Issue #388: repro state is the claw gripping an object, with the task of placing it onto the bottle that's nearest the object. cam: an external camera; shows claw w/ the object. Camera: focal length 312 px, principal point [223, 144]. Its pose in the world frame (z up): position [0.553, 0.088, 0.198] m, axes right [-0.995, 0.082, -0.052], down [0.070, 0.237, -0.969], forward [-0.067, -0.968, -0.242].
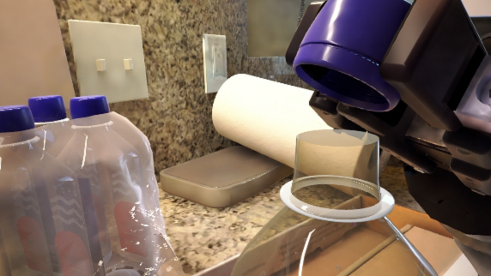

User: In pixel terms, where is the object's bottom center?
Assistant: [339, 88]

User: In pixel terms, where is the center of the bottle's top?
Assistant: [336, 136]

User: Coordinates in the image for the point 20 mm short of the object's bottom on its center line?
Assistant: [374, 23]

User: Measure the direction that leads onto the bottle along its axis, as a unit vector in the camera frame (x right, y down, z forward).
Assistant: [0.05, 0.97, 0.24]

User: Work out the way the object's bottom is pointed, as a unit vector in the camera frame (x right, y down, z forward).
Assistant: [-0.46, 0.89, 0.05]

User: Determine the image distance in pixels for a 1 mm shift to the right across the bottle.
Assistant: 3.6

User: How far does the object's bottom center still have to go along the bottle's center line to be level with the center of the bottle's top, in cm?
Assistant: 1.44 cm

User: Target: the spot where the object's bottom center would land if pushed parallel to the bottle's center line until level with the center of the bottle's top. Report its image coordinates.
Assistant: [337, 138]

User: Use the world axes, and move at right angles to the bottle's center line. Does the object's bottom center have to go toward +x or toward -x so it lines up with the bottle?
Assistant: -x

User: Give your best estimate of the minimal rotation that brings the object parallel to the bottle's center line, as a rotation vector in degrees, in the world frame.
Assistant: [-8, 31, 0]

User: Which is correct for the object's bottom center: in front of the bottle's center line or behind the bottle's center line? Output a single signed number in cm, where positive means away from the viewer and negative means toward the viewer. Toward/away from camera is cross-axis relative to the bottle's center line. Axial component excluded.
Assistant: -0.27

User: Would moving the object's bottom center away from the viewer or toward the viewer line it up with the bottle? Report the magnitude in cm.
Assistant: Away, 0.27 cm

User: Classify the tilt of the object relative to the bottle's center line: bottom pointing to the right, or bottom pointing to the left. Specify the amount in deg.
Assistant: Left, 24 degrees

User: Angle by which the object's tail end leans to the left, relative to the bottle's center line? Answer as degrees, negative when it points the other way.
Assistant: -24

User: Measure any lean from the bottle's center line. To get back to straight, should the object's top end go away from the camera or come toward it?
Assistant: Toward
